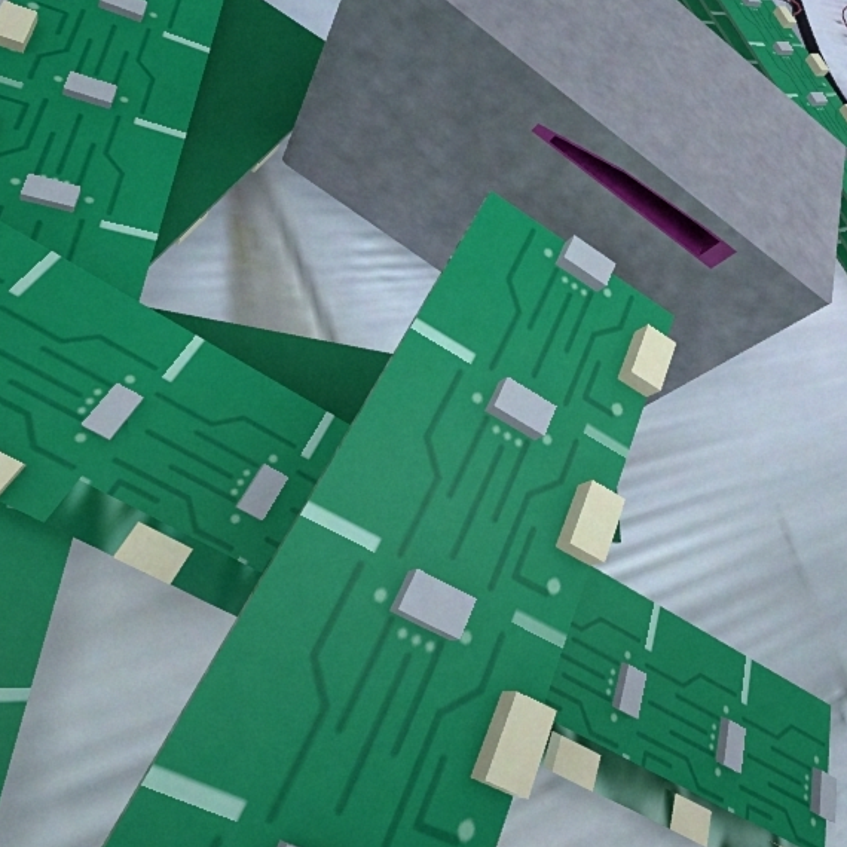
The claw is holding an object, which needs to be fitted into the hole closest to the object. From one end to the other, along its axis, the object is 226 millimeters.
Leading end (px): (587, 253)
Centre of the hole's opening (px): (635, 192)
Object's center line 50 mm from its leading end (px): (419, 633)
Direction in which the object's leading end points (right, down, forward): [0.35, -0.77, 0.53]
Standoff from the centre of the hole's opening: 24 mm
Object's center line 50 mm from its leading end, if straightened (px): (425, 621)
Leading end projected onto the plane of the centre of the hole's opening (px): (631, 154)

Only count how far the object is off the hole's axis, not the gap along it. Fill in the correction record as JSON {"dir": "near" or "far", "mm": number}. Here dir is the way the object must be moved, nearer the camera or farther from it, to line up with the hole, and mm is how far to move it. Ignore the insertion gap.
{"dir": "far", "mm": 6}

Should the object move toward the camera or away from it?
away

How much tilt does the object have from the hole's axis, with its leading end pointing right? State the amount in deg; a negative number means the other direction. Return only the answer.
0

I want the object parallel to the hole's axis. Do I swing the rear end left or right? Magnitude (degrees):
0 degrees

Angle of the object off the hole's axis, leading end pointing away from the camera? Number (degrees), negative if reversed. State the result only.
-7

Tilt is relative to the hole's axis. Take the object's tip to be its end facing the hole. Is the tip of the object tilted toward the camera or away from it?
toward
